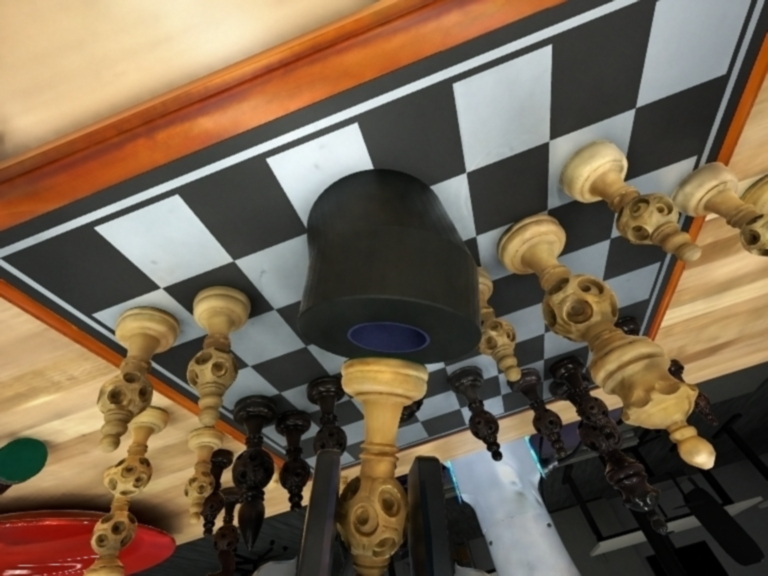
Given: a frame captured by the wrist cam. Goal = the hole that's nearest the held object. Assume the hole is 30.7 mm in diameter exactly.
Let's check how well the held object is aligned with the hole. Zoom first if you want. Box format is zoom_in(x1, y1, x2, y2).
zoom_in(110, 116, 570, 576)
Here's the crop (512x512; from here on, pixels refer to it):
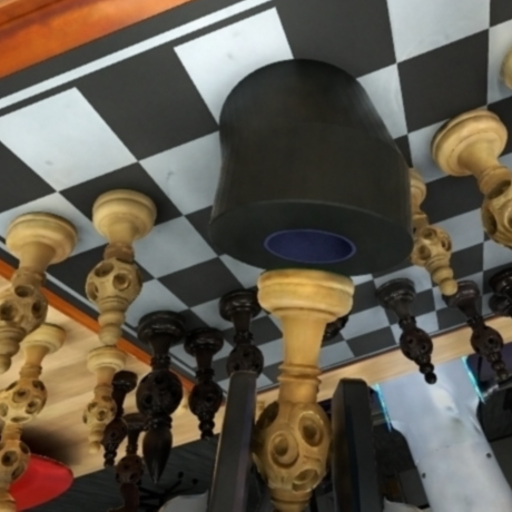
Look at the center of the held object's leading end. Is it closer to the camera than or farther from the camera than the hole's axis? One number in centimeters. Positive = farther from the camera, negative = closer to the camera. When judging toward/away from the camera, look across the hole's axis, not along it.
-1.8
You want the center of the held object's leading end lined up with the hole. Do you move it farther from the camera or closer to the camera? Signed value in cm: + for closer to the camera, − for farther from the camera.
-1.8
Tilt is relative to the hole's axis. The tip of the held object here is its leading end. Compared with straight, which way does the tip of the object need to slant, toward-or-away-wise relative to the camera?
Away from the camera
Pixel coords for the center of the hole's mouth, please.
x=309, y=247
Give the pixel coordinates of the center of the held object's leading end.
x=306, y=278
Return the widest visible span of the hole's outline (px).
85
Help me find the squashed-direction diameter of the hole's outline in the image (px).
30
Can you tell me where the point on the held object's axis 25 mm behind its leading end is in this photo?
x=300, y=368
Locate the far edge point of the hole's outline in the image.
x=308, y=261
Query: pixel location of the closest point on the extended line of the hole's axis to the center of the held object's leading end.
x=306, y=294
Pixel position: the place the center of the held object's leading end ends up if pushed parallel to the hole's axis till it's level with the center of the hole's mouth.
x=310, y=227
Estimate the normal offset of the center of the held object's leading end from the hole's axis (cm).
1.8
